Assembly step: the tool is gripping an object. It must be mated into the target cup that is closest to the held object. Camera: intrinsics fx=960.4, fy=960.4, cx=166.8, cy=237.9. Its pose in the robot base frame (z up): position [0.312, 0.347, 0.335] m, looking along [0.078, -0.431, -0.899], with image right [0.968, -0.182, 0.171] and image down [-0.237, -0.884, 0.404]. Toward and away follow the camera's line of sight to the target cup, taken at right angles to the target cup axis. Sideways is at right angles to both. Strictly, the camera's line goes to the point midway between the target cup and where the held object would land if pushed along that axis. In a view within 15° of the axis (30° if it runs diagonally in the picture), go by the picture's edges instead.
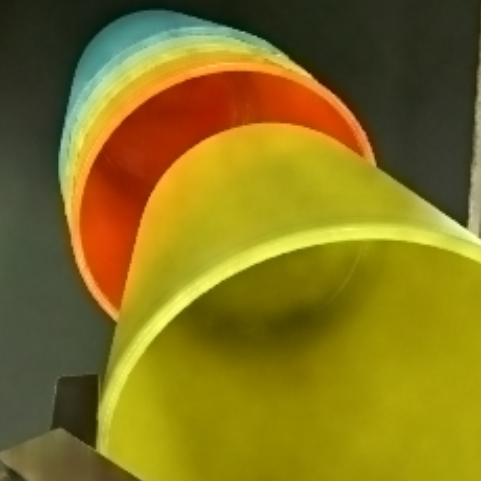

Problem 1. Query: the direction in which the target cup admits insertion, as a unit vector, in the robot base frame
[0.00, 0.00, -1.00]

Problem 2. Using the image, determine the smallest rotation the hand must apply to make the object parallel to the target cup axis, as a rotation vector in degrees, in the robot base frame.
[1, 6, 0]

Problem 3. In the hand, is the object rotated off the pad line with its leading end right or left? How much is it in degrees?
0°

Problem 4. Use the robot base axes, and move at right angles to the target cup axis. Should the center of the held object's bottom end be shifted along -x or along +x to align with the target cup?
-x

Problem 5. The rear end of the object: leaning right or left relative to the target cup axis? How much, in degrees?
5° left

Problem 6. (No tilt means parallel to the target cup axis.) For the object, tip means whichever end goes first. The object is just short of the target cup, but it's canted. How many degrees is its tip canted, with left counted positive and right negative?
-5°
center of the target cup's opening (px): (228, 217)
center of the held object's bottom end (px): (259, 233)
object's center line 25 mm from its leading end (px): (278, 282)
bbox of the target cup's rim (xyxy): [80, 71, 372, 347]
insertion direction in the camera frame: [-0.17, -0.40, 0.90]
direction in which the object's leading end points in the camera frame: [-0.07, -0.41, 0.91]
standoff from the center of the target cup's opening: 13.5 mm
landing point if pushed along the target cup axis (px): (245, 211)
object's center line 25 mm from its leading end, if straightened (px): (290, 281)
